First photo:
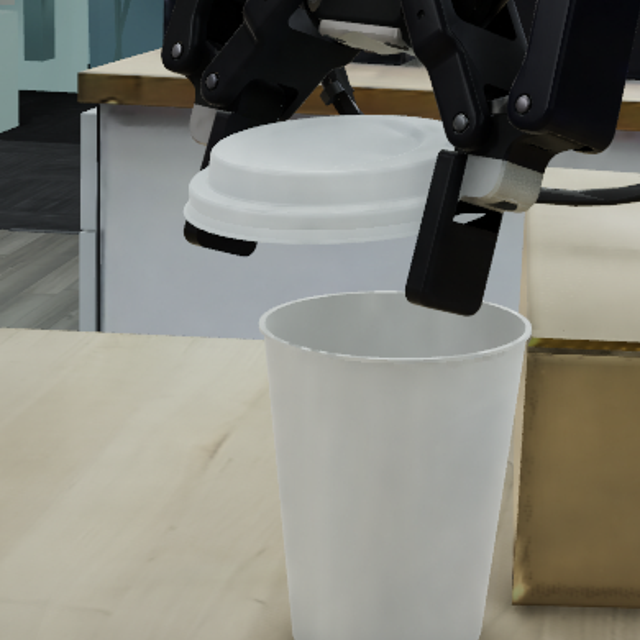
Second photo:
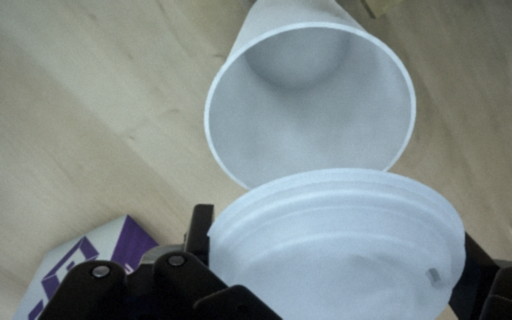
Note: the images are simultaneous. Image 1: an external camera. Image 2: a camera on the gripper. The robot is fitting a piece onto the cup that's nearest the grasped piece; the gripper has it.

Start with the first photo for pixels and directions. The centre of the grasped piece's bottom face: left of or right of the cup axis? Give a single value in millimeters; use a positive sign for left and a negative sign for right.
14.5
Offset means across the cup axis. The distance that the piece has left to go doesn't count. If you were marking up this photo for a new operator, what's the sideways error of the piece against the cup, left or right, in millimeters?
Left, 14.5 mm
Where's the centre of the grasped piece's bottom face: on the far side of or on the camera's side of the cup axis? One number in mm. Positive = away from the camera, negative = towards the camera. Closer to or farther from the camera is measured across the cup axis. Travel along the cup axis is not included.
-23.8
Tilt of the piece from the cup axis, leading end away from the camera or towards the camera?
away
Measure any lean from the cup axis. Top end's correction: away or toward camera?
away
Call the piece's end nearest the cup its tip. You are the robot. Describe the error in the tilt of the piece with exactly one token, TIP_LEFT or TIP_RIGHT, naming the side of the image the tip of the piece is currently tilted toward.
TIP_RIGHT
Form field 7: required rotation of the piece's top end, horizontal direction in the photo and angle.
Right, 5°
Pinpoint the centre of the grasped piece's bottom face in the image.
(346, 199)
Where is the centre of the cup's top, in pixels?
(396, 322)
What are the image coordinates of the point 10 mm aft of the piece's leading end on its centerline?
(344, 162)
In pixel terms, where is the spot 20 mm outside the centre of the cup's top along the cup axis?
(398, 253)
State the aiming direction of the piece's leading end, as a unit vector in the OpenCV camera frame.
[0.01, 0.96, 0.26]
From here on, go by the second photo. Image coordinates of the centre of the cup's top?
(308, 126)
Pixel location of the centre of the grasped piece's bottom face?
(330, 260)
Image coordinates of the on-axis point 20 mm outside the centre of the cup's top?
(314, 157)
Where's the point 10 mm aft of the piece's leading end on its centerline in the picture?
(334, 287)
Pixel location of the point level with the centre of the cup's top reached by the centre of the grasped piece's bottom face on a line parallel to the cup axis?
(318, 184)
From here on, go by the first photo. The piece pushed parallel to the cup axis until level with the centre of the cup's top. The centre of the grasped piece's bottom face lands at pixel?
(342, 343)
